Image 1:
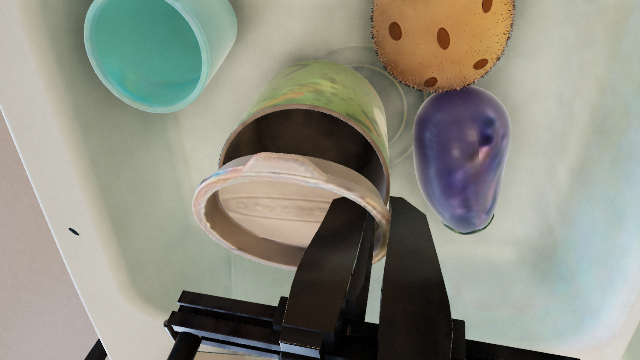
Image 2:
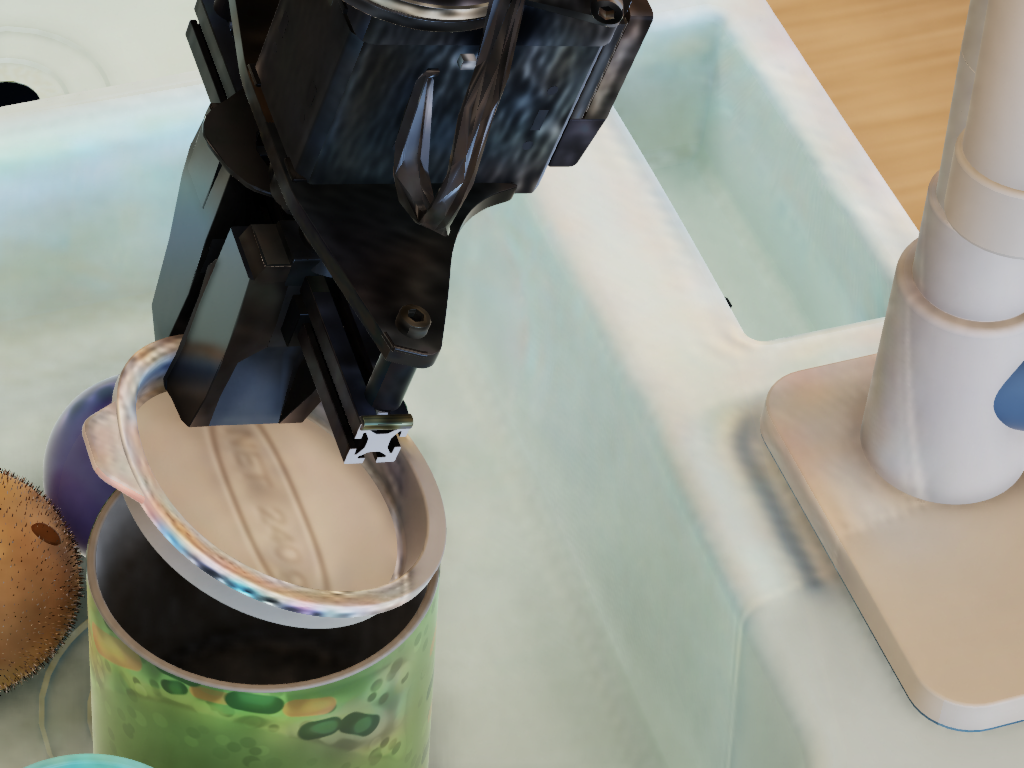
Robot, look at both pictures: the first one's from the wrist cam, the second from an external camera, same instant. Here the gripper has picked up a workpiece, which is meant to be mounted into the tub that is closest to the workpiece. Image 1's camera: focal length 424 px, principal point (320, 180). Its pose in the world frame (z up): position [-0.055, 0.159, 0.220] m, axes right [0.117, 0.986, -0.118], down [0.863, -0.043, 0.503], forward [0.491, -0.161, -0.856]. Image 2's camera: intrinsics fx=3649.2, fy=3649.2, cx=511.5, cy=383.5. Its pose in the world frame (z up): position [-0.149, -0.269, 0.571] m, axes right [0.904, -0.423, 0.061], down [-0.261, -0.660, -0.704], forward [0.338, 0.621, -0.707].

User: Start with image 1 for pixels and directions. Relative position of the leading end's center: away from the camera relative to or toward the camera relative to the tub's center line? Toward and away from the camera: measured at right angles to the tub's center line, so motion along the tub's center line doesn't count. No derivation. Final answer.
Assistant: Toward
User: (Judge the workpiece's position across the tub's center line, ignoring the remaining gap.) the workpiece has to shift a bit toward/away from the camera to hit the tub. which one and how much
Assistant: away, 1.3 mm
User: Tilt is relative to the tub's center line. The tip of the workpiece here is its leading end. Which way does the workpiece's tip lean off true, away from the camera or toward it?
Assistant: Toward
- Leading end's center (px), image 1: (297, 204)
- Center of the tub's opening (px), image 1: (302, 186)
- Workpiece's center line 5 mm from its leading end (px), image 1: (294, 217)
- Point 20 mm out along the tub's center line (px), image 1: (292, 218)
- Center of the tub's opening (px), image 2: (264, 557)
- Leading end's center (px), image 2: (257, 504)
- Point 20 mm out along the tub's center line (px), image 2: (265, 479)
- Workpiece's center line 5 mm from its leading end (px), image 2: (269, 484)
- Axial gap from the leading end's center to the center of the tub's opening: 13.6 mm
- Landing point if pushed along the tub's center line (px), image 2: (256, 556)
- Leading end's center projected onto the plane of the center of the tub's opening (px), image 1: (303, 183)
